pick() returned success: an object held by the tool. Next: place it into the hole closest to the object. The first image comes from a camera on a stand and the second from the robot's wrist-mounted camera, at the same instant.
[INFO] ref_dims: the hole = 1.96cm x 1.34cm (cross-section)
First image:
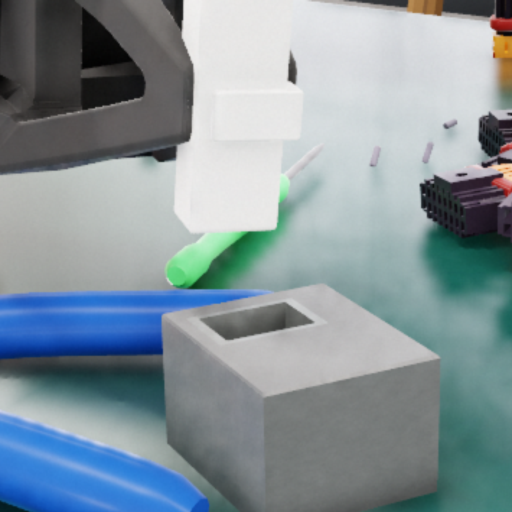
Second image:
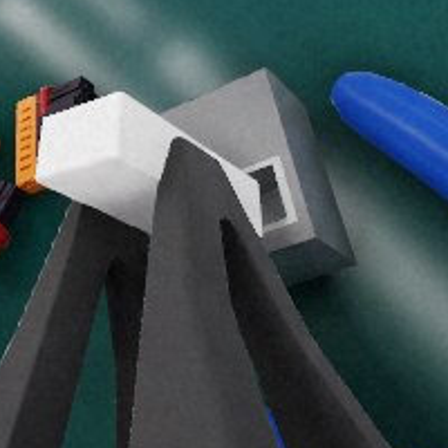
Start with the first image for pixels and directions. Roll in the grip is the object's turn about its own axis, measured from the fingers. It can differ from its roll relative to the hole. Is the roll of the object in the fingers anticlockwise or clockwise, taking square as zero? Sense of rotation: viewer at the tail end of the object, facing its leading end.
Clockwise
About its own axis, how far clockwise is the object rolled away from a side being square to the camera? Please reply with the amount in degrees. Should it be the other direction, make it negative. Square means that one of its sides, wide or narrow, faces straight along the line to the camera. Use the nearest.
-18
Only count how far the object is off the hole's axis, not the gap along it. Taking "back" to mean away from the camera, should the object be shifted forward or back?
forward
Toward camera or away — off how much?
7.3 mm away from the camera.
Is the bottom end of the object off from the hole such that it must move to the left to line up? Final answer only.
No
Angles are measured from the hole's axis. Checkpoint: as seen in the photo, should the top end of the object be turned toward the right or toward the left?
left
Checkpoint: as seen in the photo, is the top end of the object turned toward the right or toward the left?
right
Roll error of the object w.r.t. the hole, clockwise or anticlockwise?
Clockwise
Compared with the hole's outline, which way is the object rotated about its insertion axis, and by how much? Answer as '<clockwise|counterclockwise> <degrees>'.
clockwise 9
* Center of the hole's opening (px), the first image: (256, 320)
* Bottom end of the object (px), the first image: (224, 223)
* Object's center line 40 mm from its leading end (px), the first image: (236, 23)
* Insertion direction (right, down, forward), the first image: [0.01, 0.93, 0.38]
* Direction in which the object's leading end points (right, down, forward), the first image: [-0.08, 0.92, 0.40]
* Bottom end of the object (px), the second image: (224, 218)
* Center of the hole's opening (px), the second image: (243, 203)
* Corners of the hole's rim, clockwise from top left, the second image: (202, 190), (272, 163), (287, 217), (213, 243)
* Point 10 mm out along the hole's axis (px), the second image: (224, 191)
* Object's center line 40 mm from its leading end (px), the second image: (105, 151)
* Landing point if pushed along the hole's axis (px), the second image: (260, 238)
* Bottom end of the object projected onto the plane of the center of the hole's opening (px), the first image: (227, 308)
